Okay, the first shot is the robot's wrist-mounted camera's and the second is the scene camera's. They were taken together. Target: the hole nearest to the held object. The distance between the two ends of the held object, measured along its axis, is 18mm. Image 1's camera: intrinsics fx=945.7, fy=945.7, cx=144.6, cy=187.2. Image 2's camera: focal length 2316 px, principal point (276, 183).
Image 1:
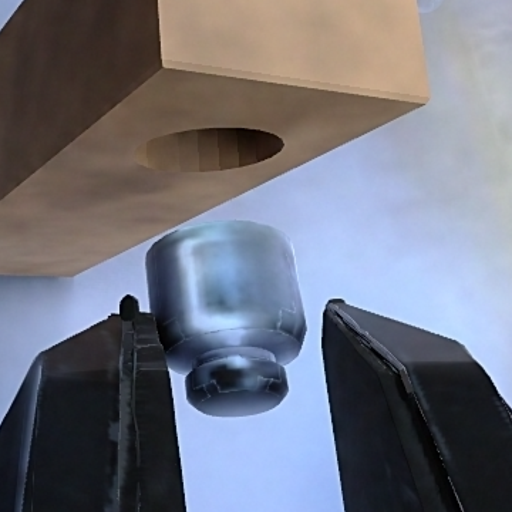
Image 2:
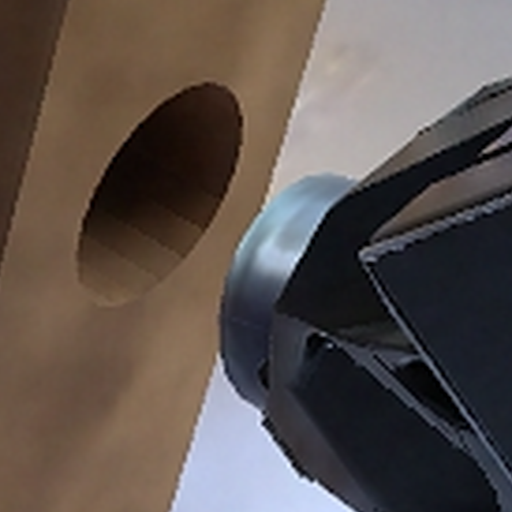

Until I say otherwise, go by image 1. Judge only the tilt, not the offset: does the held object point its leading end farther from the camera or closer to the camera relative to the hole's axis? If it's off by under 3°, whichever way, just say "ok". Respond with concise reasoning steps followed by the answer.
If it were straight, the held object would be seen about 79° from end-on
It's seen about 62° from end-on
Its back end leans 79 - 62 = 17° closer to the camera, so its leading end points farther from the camera
Final answer: Farther

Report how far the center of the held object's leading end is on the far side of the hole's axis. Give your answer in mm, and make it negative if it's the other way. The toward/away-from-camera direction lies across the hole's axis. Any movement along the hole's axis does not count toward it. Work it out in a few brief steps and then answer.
Image 1: leading end at (218, 254), hole at (207, 151)
Image 2: leading end at (301, 291), hole at (162, 195)
Let g be the gap along the axis, d the offset away from image 1's camera, and s the offset to the right in image 1
s ≈ 0.3 mm
In image 1 it looks 12.3 mm out along the axis: 0.95 g + 0.3 d = 12.3
In image 2 it looks 0.9 mm across the axis (down is positive): 0.51 d - 0.86 s = 0.9
Solving: g = 12.2 mm, d = 2.3 mm
Final answer: 2.3

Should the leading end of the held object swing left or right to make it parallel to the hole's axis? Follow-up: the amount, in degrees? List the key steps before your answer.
Leading end at (218, 254)
10 mm back along its center line: (228, 333)
If it were straight, that would be at (225, 339)
The difference has a component of 4.0 px right
At about 8.81 px/mm, that's 4.0 / 8.81 = 0.5 mm
Its back end leans asin(0.5 / 10) = 3° that way, so its leading end points left
Final answer: 3° right
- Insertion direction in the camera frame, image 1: [-0.06, -0.96, 0.27]
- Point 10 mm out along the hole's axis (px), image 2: (272, 259)
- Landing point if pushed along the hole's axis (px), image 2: (168, 213)
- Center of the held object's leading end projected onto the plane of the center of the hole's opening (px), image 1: (211, 156)
